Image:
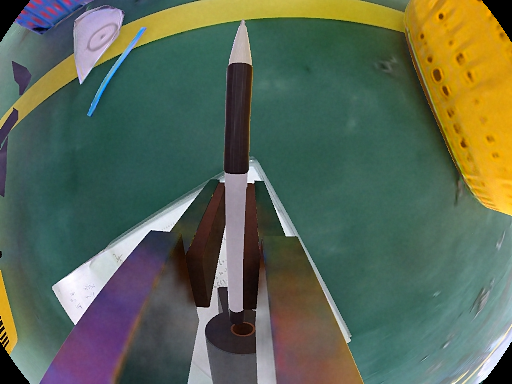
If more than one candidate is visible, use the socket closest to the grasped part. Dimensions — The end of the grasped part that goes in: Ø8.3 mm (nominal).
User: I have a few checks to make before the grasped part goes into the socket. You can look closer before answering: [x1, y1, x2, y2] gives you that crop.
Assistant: [200, 260, 300, 360]
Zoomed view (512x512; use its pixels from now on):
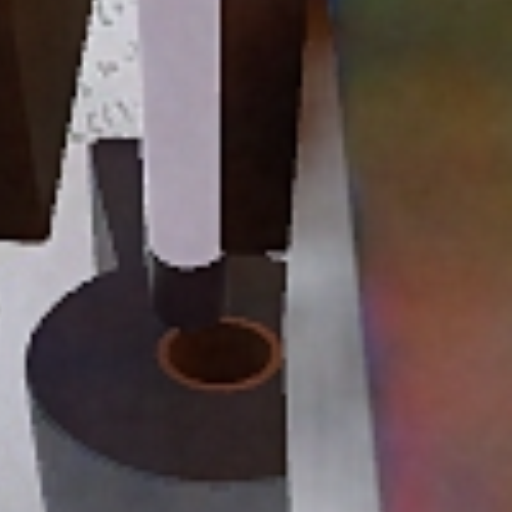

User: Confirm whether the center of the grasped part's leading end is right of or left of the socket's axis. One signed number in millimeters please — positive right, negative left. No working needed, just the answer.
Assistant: -3.1

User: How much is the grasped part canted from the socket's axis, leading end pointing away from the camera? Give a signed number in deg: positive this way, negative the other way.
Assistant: 16

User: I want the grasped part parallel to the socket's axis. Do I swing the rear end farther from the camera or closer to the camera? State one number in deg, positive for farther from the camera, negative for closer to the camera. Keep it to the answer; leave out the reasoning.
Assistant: 16

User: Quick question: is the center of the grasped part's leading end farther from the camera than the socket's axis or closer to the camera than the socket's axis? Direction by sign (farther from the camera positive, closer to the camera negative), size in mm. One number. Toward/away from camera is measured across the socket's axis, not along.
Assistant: -0.5

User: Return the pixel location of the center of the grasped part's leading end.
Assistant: [189, 307]

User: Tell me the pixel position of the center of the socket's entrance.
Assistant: [219, 352]

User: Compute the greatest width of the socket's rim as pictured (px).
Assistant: 106

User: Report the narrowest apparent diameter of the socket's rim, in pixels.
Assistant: 62

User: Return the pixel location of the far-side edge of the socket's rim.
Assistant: [218, 321]

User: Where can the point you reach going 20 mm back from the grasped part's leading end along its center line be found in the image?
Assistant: [186, 184]

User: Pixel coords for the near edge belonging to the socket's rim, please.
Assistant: [221, 384]

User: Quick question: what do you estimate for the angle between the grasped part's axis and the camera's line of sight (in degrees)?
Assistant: 37

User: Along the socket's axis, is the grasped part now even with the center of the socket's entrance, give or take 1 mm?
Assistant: no

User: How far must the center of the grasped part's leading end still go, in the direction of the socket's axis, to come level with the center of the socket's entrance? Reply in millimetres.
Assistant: 7.0 mm

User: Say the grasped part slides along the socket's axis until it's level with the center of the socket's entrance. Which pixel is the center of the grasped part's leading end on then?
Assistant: [191, 354]

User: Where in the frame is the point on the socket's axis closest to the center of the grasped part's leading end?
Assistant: [219, 304]

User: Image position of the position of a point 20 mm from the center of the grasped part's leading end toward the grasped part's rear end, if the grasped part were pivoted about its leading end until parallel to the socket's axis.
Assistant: [186, 151]
